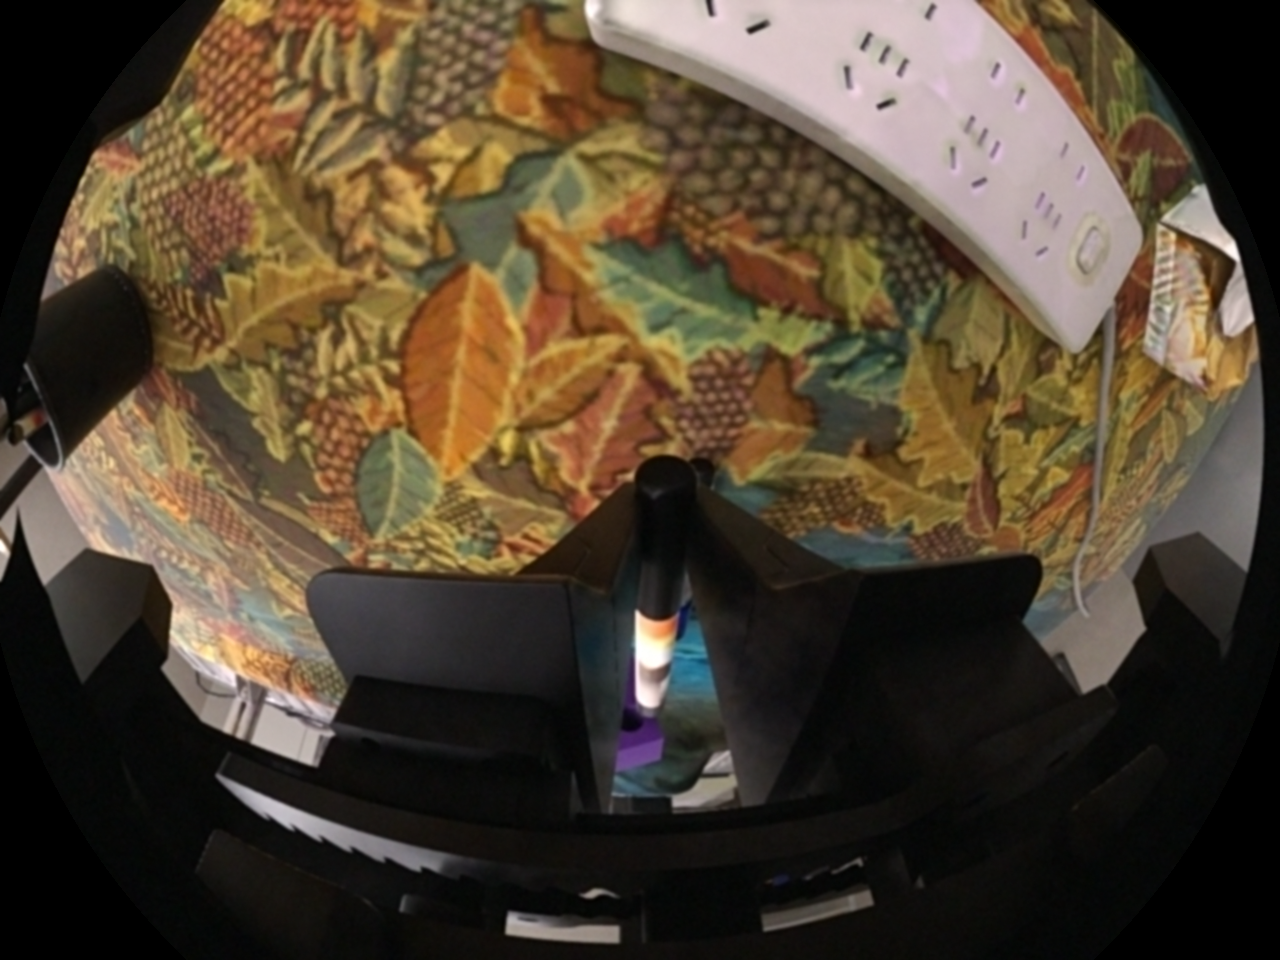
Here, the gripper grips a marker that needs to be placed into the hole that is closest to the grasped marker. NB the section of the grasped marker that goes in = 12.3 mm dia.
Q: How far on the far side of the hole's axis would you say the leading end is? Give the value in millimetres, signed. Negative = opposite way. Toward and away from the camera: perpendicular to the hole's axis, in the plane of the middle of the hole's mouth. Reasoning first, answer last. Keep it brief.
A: Leading end at [650, 706], hole at [629, 717]
Gap along the axis ≈ 1.9 mm
Pushed straight in, it lands at [650, 707]
Its miss has a component of 10.2 px farther from the camera
Scale that way ≈ 2.07 px/mm
Offset = 10.2 / 2.07 = 4.9 mm
Final answer: 4.9

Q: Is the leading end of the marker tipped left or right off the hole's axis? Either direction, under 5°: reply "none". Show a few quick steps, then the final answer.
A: Leading end at [650, 706]
50 mm back along its center line: [653, 657]
If it were straight, that would be at [652, 654]
The difference has a component of 1.1 px right
At about 2.92 px/mm, that's 1.1 / 2.92 = 0.4 mm
Its back end leans asin(0.4 / 50) = 0° that way
Final answer: none

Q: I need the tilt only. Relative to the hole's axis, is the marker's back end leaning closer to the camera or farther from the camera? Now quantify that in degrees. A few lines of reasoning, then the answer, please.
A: If it were straight, the marker would be seen about 21° from end-on
It's seen about 20° from end-on
Its back end leans 21 - 20 = 1° closer to the camera, so its leading end points farther from the camera
Final answer: 1° closer
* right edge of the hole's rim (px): [644, 717]
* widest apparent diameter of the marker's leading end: 27 px
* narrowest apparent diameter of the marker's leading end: 24 px
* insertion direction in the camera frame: [0.00, 0.76, 0.65]
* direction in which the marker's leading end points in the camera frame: [-0.01, 0.75, 0.66]
